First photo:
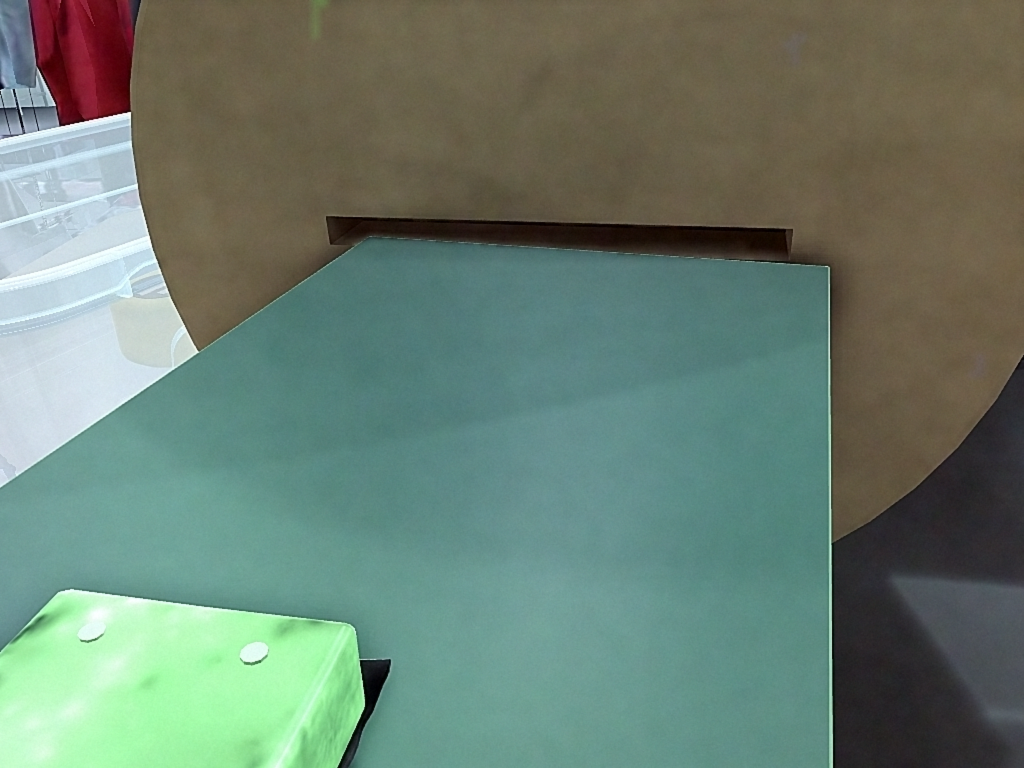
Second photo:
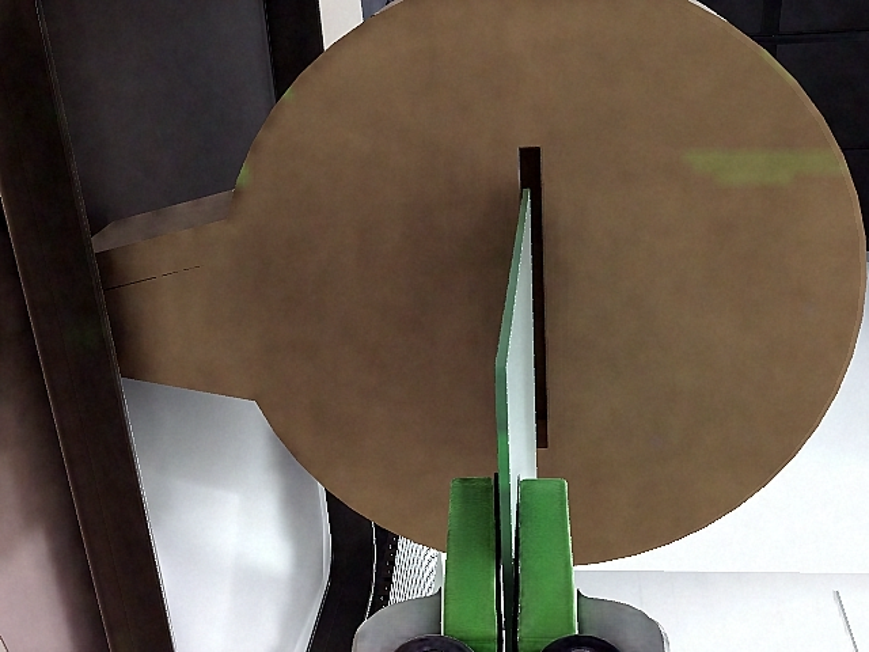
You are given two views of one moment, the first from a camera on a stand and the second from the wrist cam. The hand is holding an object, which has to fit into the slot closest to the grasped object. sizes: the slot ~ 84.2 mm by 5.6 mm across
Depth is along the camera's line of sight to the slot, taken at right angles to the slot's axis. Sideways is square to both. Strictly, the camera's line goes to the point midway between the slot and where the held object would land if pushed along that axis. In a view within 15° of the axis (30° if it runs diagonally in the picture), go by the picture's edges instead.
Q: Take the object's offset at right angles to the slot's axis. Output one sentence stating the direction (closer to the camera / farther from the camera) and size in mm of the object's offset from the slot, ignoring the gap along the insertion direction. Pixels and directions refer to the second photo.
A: The object is 7.5 mm farther from the camera.
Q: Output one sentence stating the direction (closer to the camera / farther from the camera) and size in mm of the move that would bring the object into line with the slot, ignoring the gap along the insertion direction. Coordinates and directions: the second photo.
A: Move it 7.5 mm closer to the camera.
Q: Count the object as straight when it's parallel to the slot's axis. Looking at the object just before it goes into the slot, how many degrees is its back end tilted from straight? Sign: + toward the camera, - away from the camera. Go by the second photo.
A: +4.4°
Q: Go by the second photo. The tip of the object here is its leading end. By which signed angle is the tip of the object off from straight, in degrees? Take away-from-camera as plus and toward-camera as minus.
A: +4.4°
